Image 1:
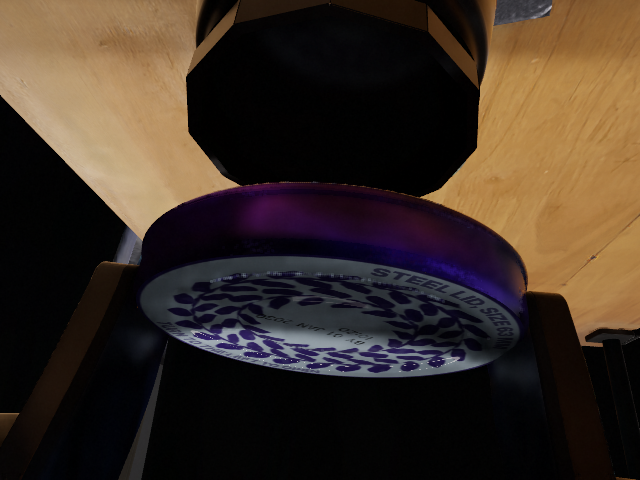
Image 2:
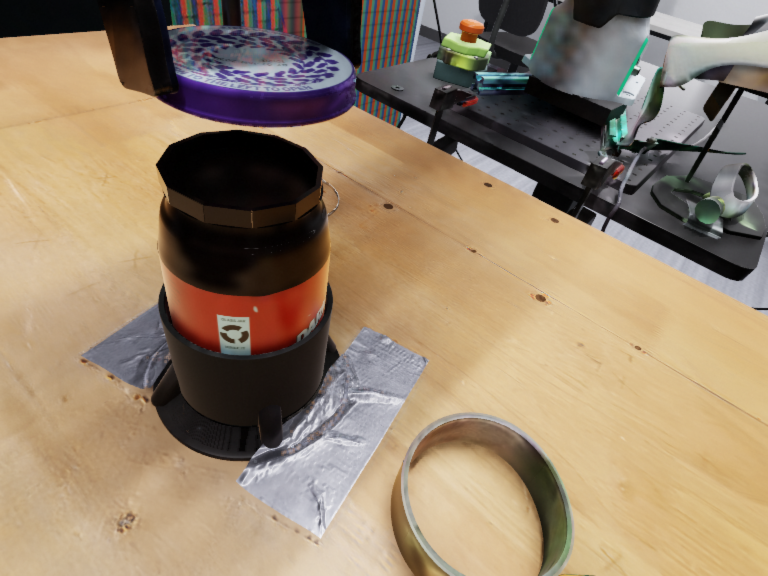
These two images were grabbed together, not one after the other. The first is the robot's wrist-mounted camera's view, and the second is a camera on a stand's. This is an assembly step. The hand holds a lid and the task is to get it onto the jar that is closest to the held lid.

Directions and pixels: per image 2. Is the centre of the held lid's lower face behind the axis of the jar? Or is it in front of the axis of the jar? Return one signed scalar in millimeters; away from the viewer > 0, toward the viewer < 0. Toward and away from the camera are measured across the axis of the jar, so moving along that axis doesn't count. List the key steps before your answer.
Image 2: leading end at [256, 84], jar at [244, 165]
Image 1: leading end at [329, 288], jar at [329, 140]
Let g be the gap along the axis, d the offset away from image 2's camera, and s the offset to the right in image 2
s ≈ 4.6 mm
In image 2 it looks 26.1 mm out along the axis: 0.87 g + 0.48 d - 0.01 s = 26.1
In image 1 it looks 26.6 mm out along the axis: 0.76 g - 0.56 d + 0.33 s = 26.6
Solving: g = 31.3 mm, d = -2.3 mm
=> -2.3
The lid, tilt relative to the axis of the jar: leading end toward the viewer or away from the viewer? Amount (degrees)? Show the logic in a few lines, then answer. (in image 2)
Leading end at [256, 84]
10 mm back along its center line: [255, 52]
If it were straight, that would be at [255, 52]
The difference has a component of 0.2 px away from the viewer
At about 1.03 px/mm, that's 0.2 / 1.03 = 0.2 mm
Its rear end leans asin(0.2 / 10) = 1° that way, so its leading end points toward the viewer
=> toward, 1°
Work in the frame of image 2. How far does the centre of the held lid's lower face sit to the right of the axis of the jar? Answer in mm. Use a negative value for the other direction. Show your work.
Leading end at [256, 84], jar at [244, 165]
Gap along the axis ≈ 31.2 mm
Pushed straight on, it lands at [257, 169]
Its miss has a component of 12.6 px to the right
Scale that way ≈ 2.75 px/mm
Offset = 12.6 / 2.75 = 4.6 mm
=> 4.6
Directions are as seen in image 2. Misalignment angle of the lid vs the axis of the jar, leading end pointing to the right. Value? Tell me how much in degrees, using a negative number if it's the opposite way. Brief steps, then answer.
Leading end at [256, 84]
10 mm back along its center line: [255, 52]
If it were straight, that would be at [255, 52]
The difference has a component of 0.6 px to the left
At about 3.3 px/mm, that's 0.6 / 3.3 = 0.2 mm
Its rear end leans asin(0.2 / 10) = 1° that way, so its leading end points to the right
=> 1
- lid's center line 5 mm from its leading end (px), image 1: [327, 314]
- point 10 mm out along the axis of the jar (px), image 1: [325, 179]
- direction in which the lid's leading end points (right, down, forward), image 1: [0.09, -0.87, 0.48]
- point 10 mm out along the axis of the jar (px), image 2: [243, 140]
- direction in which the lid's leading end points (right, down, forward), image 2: [-0.16, 0.73, 0.66]
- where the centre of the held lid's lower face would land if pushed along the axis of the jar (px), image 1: [340, 155]
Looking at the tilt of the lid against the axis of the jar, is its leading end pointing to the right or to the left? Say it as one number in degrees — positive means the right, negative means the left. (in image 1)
0
